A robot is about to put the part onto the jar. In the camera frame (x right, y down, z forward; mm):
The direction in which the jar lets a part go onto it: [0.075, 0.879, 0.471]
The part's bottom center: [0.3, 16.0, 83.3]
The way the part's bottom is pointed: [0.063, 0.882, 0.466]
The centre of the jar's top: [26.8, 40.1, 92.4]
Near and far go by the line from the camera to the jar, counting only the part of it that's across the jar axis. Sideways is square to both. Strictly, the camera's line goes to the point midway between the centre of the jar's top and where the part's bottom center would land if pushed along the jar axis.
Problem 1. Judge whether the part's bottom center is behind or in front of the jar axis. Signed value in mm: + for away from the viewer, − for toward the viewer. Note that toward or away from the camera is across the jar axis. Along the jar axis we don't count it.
0
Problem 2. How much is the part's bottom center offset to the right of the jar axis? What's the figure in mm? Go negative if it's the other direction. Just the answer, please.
-25
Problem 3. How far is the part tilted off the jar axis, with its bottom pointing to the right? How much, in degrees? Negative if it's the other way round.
-1
